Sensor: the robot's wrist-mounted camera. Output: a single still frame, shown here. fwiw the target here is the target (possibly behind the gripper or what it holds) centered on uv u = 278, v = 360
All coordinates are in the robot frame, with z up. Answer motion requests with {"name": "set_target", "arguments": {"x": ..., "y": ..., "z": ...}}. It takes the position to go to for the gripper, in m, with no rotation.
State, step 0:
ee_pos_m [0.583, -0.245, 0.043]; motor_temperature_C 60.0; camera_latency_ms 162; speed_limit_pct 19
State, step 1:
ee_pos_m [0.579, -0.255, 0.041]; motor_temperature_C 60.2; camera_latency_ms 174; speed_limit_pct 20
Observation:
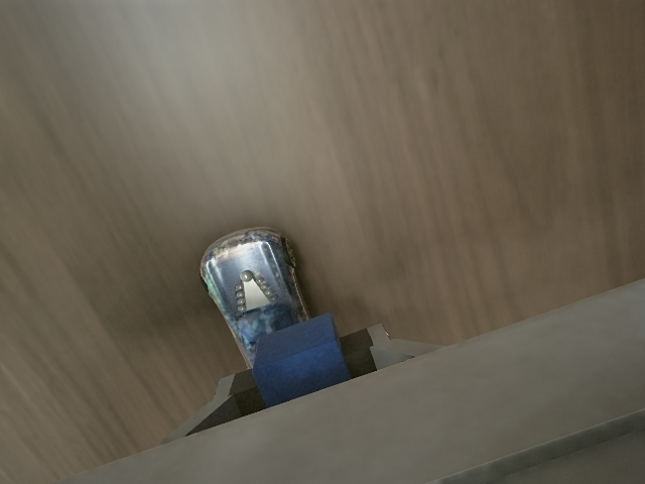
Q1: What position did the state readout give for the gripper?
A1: [0.579, -0.255, 0.041]

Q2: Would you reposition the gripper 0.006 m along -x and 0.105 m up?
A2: {"name": "set_target", "arguments": {"x": 0.573, "y": -0.255, "z": 0.146}}

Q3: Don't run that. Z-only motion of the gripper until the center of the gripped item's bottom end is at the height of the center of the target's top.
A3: {"name": "set_target", "arguments": {"x": 0.579, "y": -0.255, "z": 0.026}}
